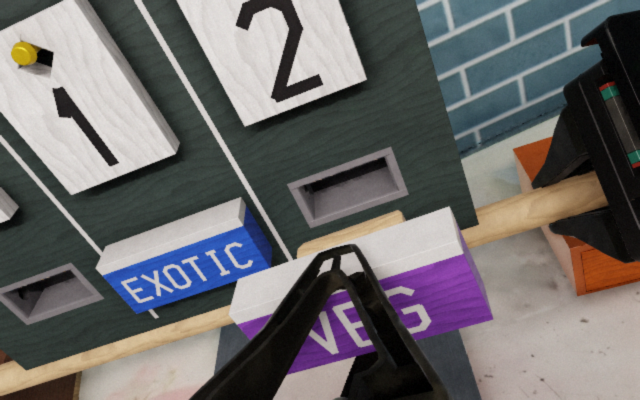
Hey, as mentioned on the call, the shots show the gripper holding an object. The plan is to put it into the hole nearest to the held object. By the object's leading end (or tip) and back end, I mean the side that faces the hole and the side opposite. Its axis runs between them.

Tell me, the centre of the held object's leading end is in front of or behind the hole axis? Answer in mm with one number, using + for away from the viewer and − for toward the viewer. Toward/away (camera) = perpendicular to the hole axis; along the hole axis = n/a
-13.6
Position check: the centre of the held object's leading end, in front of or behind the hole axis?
In front
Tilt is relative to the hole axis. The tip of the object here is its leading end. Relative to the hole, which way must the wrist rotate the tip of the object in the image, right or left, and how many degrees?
Left, 5.7 degrees
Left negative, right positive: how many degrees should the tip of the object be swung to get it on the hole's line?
-5.7°
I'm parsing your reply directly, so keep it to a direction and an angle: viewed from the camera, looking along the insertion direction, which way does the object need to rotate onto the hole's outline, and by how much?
clockwise 4.9°
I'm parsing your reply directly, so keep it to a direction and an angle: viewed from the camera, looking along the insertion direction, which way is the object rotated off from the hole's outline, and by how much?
counterclockwise 4.9°
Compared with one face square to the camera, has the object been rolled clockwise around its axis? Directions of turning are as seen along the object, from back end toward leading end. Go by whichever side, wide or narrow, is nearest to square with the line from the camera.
No
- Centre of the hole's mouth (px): (348, 189)
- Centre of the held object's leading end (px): (358, 241)
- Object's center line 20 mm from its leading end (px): (358, 280)
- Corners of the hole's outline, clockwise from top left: (298, 187), (384, 156), (397, 191), (314, 219)
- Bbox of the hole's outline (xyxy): [298, 156, 397, 219]
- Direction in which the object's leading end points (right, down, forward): [0.06, -0.58, 0.81]
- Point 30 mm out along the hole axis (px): (354, 230)
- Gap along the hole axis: 53.8 mm
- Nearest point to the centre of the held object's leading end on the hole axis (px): (360, 269)
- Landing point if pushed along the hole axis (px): (346, 164)
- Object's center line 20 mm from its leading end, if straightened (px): (364, 280)
